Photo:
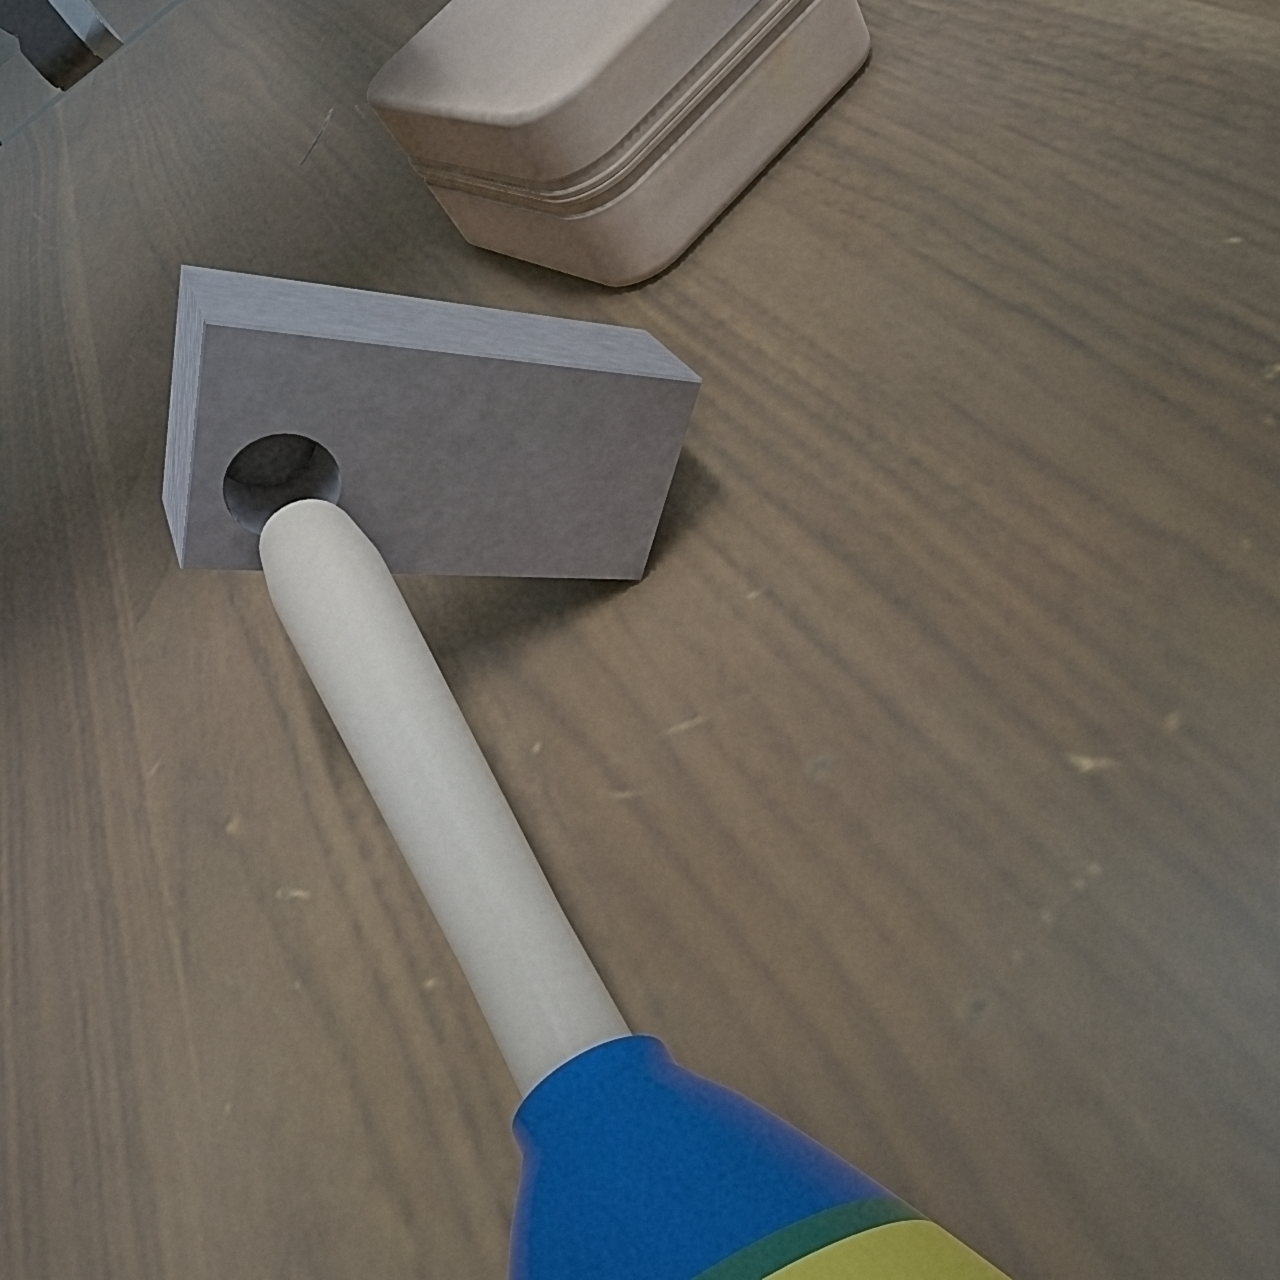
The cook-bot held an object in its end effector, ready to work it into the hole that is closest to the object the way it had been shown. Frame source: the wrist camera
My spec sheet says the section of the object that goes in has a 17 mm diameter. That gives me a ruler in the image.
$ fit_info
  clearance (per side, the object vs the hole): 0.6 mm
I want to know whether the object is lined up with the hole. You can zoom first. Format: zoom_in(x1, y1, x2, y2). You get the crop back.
zoom_in(130, 290, 640, 800)
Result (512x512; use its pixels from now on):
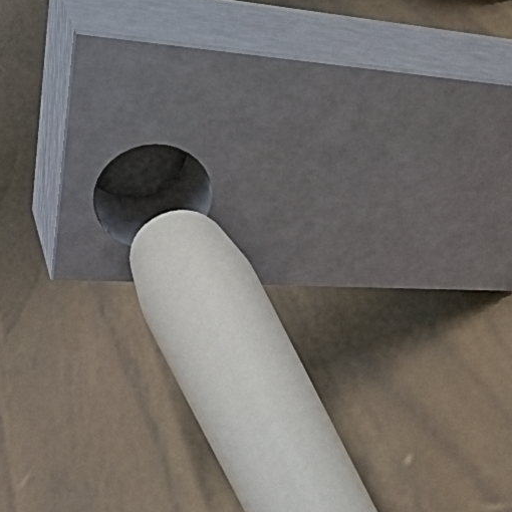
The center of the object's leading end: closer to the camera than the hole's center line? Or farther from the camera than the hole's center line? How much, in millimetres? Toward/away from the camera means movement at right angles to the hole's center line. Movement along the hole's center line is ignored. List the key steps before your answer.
Leading end at [173, 242], hole at [153, 197]
Gap along the axis ≈ 8.2 mm
Pushed straight in, it lands at [162, 217]
Its miss has a component of 21.7 px farther from the camera
Scale that way ≈ 5.66 px/mm
Offset = 21.7 / 5.66 = 3.8 mm
So: 3.8 mm farther
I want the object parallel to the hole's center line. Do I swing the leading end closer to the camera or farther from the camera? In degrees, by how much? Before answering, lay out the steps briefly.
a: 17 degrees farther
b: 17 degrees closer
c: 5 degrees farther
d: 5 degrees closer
If it were straight, the object would be seen about 31° from end-on
It's seen about 36° from end-on
Its rear end leans 36 - 31 = 5° farther from the camera, so its leading end points closer to the camera
So: c
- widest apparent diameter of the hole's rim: 120 px
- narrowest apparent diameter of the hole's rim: 104 px
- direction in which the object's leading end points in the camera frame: [-0.46, -0.60, 0.66]
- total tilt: 6 degrees
